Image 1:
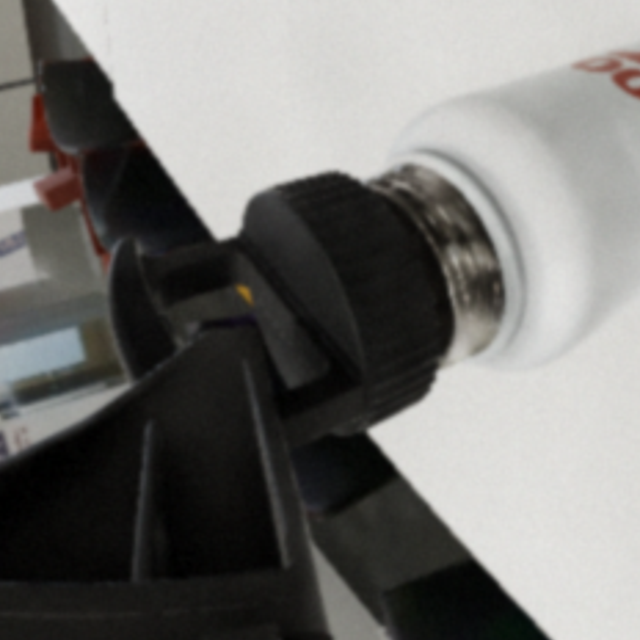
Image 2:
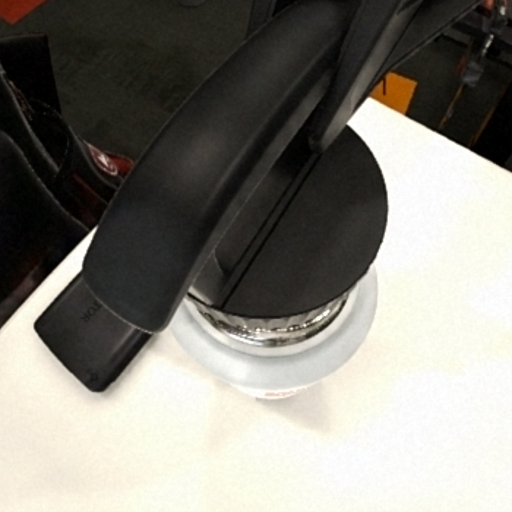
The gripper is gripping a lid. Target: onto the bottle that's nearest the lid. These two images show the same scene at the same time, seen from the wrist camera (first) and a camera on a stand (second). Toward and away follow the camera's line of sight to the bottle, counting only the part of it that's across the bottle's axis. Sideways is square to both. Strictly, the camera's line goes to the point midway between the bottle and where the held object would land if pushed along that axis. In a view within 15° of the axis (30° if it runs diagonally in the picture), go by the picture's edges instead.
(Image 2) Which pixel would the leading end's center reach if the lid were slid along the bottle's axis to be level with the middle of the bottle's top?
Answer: (263,235)
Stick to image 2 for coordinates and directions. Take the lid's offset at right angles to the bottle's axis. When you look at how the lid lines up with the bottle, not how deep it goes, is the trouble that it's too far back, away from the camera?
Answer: Yes
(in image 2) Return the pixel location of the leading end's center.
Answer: (263,221)
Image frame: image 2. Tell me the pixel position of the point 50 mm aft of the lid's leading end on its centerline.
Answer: (261,124)
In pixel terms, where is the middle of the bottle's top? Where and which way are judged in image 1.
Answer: (388,281)
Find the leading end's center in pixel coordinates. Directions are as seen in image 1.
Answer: (363,290)
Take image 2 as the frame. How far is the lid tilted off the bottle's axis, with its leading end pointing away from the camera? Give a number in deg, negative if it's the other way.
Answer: +2
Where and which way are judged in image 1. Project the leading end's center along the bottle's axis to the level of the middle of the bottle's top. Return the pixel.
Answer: (395,277)
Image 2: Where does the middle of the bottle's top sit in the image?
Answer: (268,247)
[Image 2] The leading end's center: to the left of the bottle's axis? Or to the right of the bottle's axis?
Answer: left
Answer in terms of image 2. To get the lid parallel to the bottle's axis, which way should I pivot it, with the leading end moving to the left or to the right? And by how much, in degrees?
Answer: left, 1°
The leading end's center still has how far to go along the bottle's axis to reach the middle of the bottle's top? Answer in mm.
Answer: 11 mm
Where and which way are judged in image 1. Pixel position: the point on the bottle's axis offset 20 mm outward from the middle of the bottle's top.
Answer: (328,307)
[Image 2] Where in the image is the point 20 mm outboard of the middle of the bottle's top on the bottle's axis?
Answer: (269,221)
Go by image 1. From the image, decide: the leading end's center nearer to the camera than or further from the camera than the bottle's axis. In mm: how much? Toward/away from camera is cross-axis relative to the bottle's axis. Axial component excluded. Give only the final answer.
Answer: nearer, 5 mm
